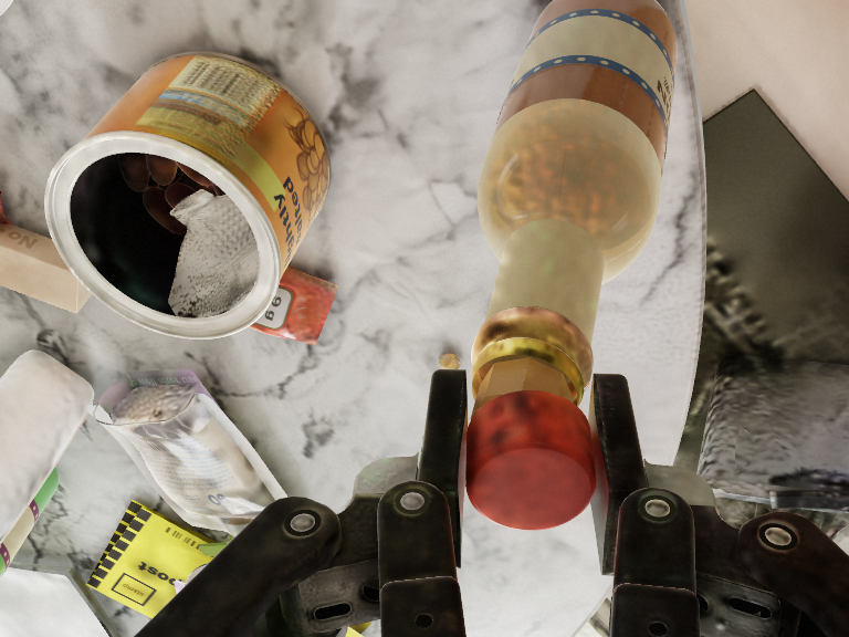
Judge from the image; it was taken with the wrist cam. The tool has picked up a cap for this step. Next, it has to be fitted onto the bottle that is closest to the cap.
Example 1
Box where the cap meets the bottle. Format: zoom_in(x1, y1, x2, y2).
zoom_in(420, 310, 640, 530)
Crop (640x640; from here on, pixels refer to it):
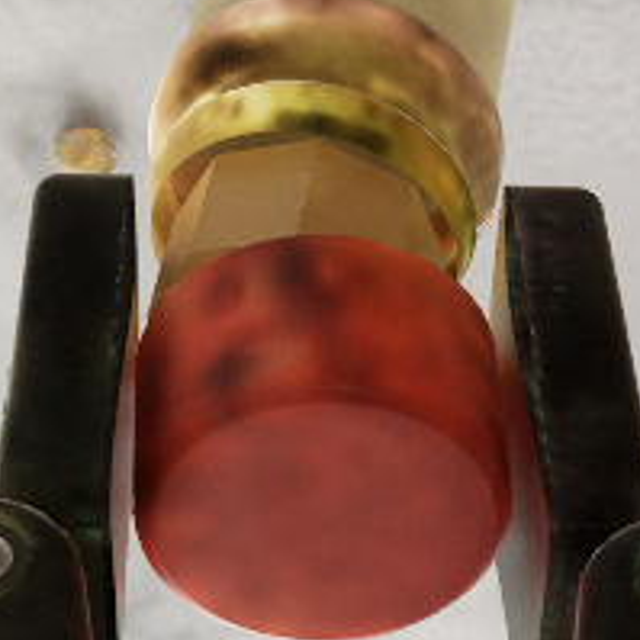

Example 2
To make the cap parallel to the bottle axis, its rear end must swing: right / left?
Left

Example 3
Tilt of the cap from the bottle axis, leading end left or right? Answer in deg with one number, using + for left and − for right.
11

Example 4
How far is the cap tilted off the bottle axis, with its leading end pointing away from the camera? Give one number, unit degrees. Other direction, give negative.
3

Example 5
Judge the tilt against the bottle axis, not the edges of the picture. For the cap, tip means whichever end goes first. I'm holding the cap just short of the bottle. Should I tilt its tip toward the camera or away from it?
Toward the camera.

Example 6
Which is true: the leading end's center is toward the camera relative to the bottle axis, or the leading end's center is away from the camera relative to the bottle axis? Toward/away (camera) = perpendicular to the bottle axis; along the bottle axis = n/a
Toward

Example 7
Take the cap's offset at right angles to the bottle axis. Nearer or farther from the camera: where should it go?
farther

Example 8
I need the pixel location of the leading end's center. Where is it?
[315, 368]

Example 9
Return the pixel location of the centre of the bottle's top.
[286, 340]

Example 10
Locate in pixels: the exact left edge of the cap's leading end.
[132, 351]

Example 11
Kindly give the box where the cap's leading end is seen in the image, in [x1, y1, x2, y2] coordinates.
[136, 233, 496, 494]

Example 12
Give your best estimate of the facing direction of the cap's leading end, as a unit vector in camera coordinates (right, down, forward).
[0.03, -0.62, 0.78]

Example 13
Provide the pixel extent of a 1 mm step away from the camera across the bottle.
10.0

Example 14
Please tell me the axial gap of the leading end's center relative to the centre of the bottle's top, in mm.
4.7 mm

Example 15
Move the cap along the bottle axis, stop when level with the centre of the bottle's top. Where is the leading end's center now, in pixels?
[326, 319]

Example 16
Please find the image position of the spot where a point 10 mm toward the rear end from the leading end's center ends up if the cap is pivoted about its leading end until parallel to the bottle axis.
[291, 479]
